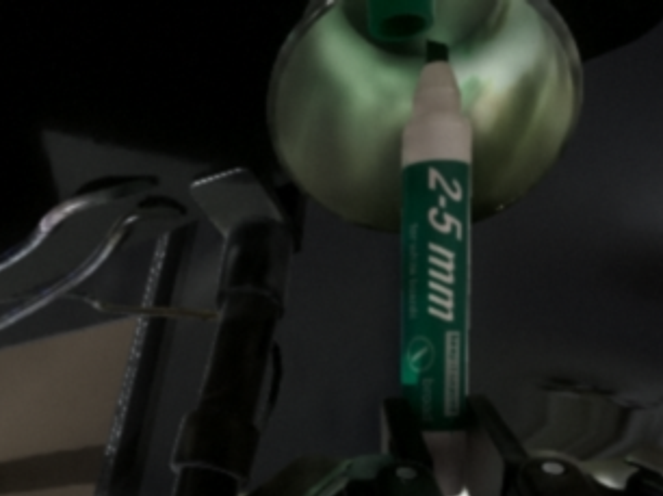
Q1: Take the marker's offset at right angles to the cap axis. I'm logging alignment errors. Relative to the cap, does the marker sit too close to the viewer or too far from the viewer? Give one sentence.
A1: It sits too close to the viewer.

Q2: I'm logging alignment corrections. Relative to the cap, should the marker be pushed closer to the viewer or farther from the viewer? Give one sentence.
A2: It should be pushed farther from the viewer.

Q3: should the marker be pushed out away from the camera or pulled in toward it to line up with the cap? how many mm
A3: pushed out away from the camera, 3.0 mm

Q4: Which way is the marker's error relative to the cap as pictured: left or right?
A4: Right

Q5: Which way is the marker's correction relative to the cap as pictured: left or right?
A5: Left

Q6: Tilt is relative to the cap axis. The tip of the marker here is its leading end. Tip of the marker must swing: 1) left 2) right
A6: 1
